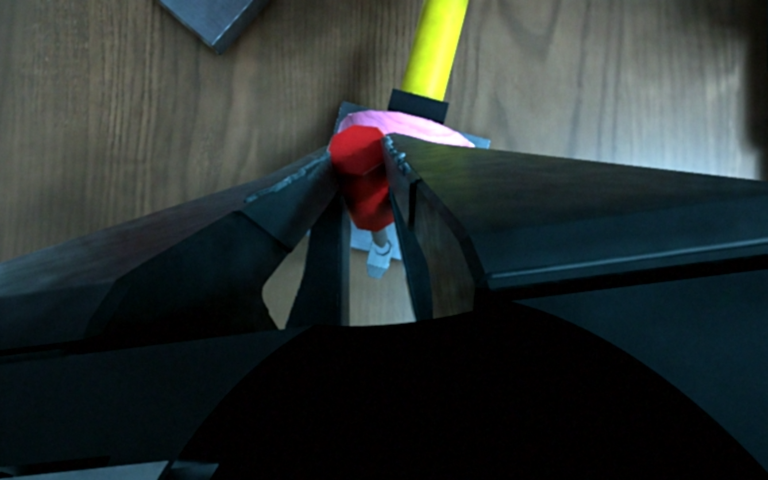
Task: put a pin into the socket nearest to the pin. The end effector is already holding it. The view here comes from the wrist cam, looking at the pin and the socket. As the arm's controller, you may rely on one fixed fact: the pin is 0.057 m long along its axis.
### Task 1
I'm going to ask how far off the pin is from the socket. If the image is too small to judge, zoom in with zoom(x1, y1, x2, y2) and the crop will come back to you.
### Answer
zoom(340, 180, 440, 280)
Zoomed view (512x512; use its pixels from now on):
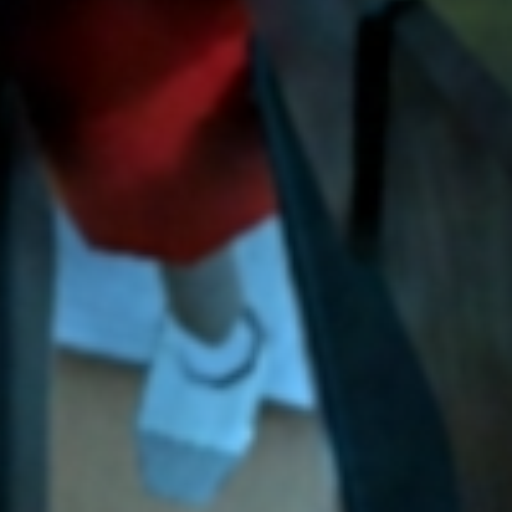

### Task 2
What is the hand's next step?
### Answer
Swing the pin's rear end 5° right and 22° toward the bottom of the picture, pivoting on its lower end. Then guide it straight in.
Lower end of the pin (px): (215, 334)
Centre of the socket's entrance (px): (215, 339)
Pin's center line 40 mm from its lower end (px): (142, 40)
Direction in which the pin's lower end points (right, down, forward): [0.09, 0.41, 0.91]

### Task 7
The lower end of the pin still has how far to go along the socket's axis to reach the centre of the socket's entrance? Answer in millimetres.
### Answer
Unclear from nearly end-on: roughly 24 to 42 mm. A look from the side would help.
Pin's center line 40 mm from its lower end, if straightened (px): (209, 315)
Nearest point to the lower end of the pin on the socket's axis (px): (211, 328)
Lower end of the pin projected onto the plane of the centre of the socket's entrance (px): (218, 344)
